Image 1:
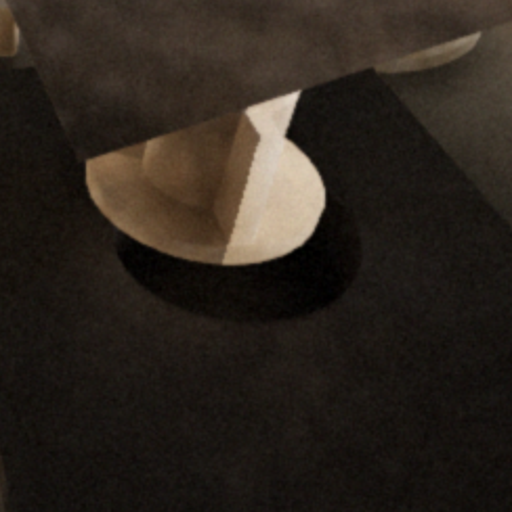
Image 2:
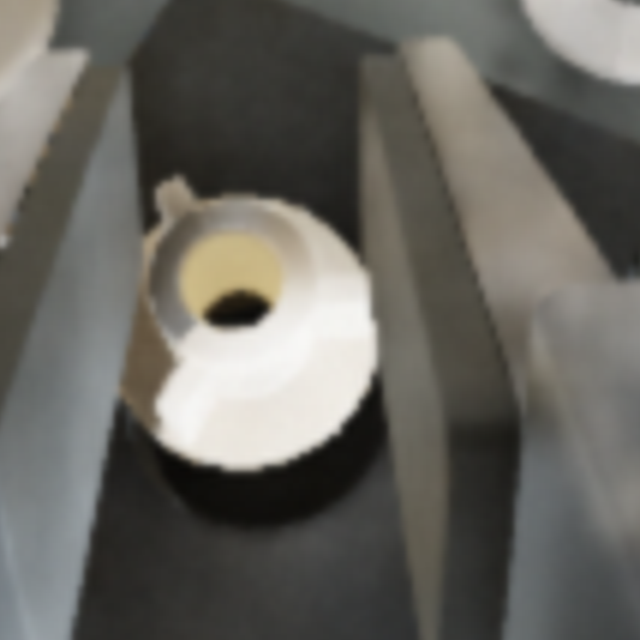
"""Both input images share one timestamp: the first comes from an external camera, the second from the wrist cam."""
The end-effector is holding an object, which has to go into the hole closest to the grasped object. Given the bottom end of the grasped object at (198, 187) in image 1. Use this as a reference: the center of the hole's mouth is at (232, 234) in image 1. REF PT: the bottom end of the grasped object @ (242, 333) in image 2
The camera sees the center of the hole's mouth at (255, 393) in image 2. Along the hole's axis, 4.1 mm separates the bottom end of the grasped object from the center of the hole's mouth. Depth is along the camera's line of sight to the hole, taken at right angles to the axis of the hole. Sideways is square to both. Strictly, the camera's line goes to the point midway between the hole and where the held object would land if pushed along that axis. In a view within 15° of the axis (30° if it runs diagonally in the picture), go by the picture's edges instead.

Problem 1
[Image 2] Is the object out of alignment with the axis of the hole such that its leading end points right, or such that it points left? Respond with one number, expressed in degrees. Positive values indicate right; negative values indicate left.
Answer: -3.7
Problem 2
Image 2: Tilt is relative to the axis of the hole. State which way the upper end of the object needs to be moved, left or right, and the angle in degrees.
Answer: Left, 3.7 degrees
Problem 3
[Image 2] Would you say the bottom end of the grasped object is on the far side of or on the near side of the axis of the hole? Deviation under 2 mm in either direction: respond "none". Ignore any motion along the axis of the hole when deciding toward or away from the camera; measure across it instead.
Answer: far side
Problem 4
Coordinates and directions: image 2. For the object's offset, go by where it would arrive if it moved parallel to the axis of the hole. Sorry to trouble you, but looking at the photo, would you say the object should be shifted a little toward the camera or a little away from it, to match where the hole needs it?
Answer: toward
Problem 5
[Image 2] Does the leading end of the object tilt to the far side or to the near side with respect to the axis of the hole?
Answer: far side
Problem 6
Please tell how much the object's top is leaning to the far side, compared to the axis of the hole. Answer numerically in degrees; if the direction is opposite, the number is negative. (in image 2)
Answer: -7.3
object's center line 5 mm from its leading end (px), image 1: (209, 151)
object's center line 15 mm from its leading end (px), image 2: (234, 291)
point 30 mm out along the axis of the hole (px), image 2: (188, 286)
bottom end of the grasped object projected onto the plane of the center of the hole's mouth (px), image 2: (249, 346)
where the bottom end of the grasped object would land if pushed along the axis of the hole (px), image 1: (196, 215)
